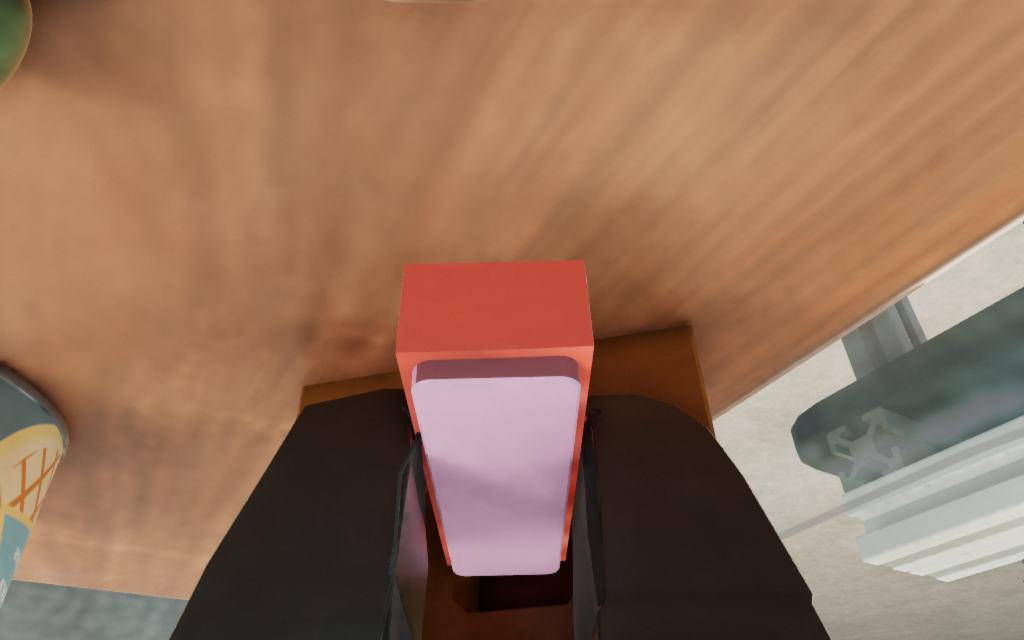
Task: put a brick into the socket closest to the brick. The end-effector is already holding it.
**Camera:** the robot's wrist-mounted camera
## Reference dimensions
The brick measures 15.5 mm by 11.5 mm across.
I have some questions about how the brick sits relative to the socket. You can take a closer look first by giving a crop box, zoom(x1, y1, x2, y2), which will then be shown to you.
zoom(270, 80, 830, 640)
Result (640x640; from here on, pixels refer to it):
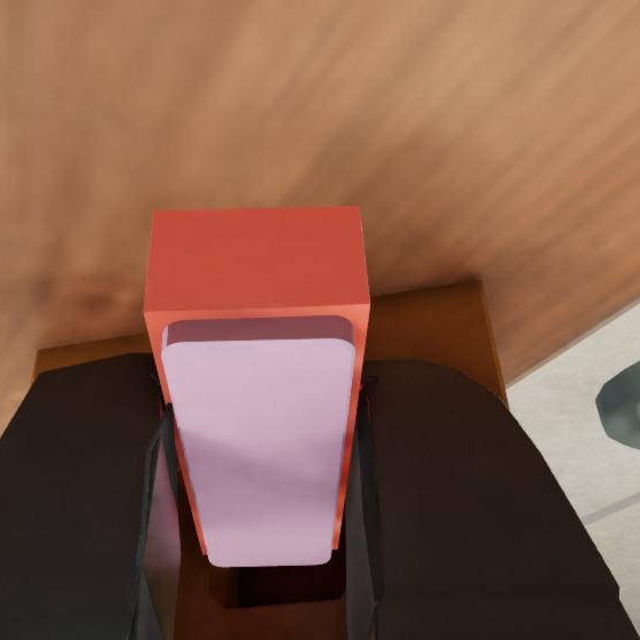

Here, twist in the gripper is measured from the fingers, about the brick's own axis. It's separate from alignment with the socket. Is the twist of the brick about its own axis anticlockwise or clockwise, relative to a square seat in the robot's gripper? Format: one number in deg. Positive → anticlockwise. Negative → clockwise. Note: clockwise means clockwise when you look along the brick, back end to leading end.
1

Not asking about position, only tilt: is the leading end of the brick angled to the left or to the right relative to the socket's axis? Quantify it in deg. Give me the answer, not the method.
13° left

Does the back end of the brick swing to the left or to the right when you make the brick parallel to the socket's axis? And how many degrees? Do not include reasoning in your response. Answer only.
13° left

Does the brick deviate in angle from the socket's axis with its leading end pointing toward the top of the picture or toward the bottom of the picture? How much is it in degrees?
1° down

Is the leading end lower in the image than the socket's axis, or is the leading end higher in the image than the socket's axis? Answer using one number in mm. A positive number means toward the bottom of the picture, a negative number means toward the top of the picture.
-2.2

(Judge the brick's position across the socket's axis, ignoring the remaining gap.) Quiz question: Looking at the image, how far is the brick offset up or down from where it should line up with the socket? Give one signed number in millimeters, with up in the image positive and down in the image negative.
+2.2 mm

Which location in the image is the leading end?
(269,520)

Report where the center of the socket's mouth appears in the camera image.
(277,547)

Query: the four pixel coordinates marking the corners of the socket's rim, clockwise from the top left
(211,503), (344,487), (351,598), (207,610)

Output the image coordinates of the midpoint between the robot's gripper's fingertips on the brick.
(264,365)

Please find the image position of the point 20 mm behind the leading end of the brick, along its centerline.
(265,443)

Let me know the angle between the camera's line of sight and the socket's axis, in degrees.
23

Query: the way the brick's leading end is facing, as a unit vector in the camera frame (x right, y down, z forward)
[0.01, 0.62, 0.79]

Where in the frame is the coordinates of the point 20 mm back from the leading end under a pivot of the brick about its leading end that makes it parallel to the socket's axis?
(218,449)

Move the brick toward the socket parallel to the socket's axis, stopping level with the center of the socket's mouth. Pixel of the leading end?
(276,529)
